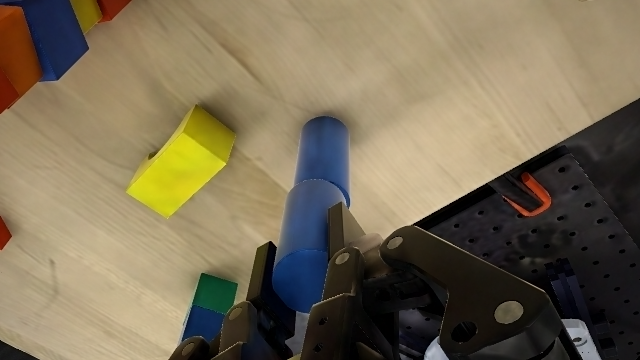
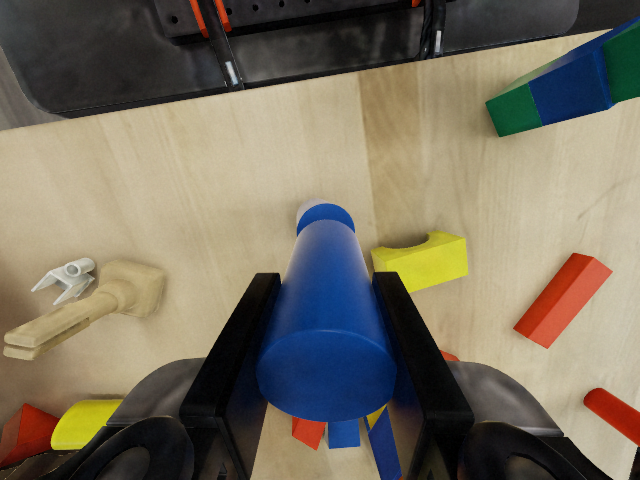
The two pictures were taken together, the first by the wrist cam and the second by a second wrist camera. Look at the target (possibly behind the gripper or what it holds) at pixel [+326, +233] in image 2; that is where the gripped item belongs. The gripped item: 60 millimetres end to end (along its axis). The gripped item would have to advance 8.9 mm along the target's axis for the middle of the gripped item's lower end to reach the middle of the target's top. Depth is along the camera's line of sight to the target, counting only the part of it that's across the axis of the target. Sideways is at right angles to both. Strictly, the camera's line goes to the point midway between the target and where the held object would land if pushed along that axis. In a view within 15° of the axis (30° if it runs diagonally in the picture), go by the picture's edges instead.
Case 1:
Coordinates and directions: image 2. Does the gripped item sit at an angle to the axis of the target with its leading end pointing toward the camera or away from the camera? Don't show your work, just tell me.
Toward

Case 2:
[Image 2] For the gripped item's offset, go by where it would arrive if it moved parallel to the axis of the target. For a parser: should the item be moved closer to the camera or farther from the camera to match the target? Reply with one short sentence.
It should be moved closer to the camera.

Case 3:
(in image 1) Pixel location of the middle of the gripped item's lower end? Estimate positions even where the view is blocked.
[315, 206]

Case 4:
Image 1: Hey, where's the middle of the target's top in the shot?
[320, 202]

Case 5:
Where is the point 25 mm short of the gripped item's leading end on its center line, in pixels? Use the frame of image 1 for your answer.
[314, 233]

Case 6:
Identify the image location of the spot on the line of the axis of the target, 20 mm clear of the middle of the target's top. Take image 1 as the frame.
[318, 231]

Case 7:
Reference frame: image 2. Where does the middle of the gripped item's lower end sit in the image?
[326, 249]

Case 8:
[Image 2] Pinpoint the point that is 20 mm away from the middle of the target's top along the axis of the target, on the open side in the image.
[333, 243]

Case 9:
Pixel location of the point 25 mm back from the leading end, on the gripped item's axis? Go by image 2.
[326, 281]

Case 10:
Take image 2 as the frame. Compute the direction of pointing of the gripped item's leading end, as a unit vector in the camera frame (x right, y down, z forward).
[0.03, -0.41, 0.91]

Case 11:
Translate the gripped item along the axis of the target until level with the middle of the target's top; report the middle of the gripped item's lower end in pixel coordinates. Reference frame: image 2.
[324, 244]

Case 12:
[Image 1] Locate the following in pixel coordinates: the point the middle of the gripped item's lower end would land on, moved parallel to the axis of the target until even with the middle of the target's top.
[316, 194]
